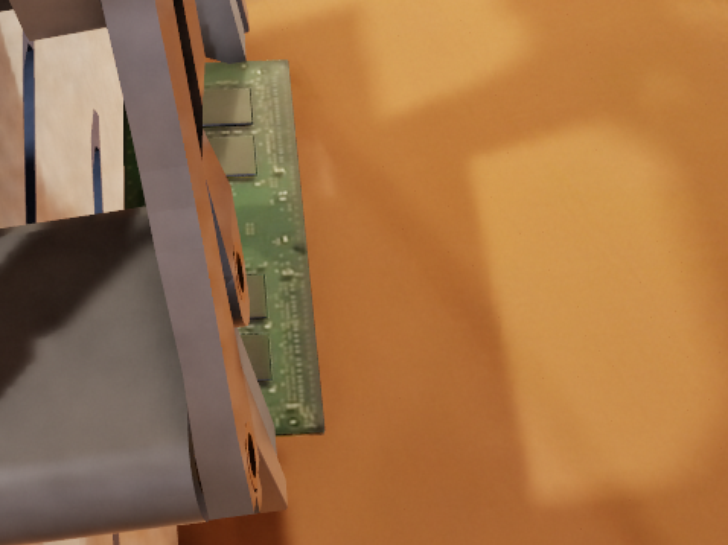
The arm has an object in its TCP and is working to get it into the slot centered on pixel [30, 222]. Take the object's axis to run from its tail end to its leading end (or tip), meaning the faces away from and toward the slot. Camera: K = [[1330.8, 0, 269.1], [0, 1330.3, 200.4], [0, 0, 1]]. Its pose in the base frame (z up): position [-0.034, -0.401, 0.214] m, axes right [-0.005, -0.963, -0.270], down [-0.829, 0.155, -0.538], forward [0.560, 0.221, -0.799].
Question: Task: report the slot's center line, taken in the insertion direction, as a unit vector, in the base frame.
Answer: [-0.11, 0.99, 0.00]

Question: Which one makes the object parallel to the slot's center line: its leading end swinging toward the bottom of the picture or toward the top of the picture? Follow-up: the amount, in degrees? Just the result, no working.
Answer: 12° down

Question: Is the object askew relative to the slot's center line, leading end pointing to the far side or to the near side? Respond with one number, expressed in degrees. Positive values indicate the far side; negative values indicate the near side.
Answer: -12

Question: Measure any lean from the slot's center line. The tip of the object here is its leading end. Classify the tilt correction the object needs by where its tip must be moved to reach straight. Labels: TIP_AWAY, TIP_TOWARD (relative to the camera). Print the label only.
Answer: TIP_AWAY

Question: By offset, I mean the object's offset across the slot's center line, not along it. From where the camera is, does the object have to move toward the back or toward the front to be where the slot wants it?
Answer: front

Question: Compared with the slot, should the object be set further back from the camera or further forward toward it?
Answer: Further forward

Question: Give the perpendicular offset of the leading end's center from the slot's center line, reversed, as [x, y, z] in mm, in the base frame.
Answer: [-1.7, -0.2, 11.9]

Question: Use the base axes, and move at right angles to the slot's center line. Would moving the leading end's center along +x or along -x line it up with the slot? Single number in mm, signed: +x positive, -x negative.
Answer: -1.7

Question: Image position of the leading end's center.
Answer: (123, 236)

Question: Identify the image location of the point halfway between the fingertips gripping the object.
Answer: (205, 266)

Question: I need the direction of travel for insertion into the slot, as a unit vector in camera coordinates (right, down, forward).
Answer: [-0.96, 0.25, 0.16]

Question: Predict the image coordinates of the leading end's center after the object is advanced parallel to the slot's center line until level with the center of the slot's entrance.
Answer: (61, 253)

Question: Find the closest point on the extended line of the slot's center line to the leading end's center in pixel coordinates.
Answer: (96, 205)
